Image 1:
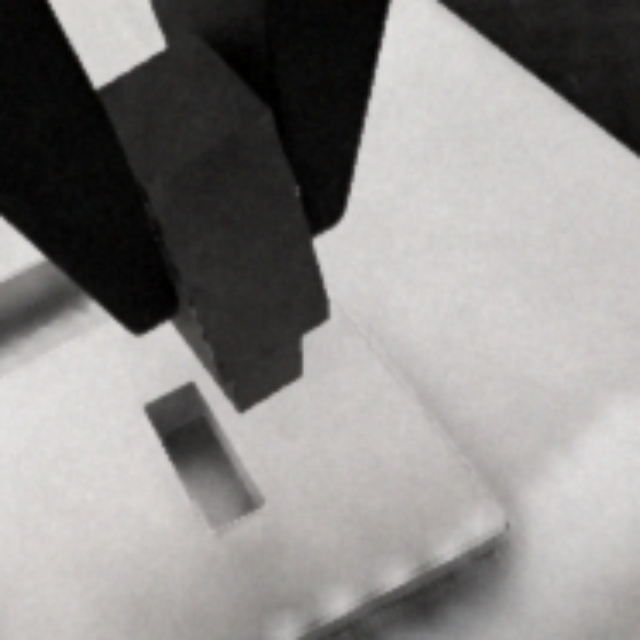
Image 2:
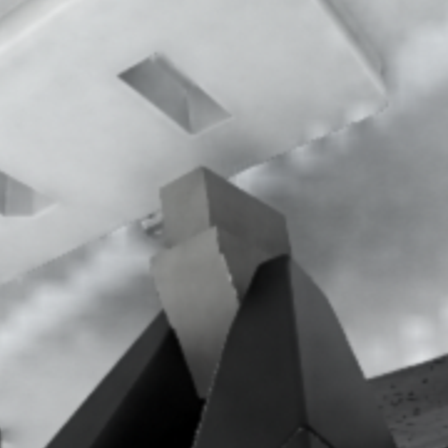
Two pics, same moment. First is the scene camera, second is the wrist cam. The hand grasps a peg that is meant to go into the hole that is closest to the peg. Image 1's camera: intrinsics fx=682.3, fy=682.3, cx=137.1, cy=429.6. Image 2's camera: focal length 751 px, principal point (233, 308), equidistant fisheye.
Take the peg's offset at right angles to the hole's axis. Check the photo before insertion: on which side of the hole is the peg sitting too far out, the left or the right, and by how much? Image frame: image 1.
The right, 5.5 mm
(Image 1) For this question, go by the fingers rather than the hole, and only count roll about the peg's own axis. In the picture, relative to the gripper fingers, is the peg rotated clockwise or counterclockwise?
It's rotated counterclockwise.
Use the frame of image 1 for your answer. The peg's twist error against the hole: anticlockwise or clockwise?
The twist error is anticlockwise.
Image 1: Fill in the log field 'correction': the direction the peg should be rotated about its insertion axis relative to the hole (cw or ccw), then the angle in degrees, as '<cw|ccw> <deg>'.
cw 5.0
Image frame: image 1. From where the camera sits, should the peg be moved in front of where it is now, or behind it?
in front
